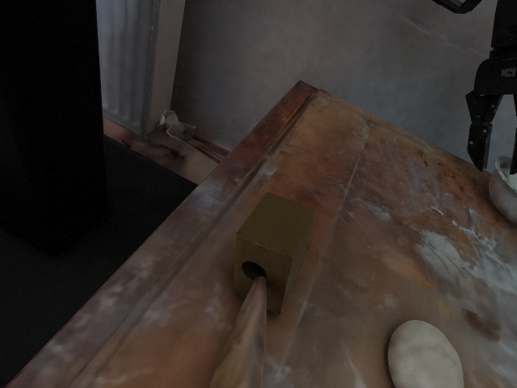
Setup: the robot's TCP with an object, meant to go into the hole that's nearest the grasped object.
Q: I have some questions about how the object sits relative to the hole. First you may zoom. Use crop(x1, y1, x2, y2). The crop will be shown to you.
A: crop(200, 240, 320, 360)
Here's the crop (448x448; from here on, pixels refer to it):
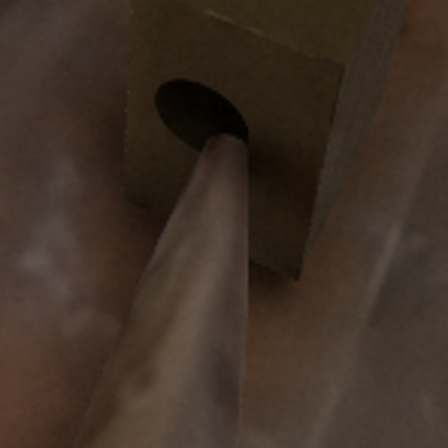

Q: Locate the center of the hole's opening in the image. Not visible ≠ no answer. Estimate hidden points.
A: [201, 118]

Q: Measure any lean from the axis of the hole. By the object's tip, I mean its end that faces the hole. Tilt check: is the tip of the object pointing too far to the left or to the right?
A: left

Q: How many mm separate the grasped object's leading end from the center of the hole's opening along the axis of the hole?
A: 0.4 mm

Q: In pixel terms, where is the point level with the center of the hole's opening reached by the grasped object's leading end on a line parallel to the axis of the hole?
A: [229, 141]

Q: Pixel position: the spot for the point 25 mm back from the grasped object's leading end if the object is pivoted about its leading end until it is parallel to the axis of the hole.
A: [170, 244]

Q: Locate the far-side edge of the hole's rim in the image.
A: [186, 144]

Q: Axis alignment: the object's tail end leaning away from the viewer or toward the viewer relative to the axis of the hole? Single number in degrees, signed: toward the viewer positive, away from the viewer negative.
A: 12

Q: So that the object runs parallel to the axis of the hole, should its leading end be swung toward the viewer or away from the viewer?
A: toward

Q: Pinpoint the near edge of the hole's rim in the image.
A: [216, 91]

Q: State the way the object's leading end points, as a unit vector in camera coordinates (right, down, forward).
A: [0.18, -0.50, 0.85]

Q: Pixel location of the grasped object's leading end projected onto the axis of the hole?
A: [200, 120]

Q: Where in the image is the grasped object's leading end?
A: [228, 142]

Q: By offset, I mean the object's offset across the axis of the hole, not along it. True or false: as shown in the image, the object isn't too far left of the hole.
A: True

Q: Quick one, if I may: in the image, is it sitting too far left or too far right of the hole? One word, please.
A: right
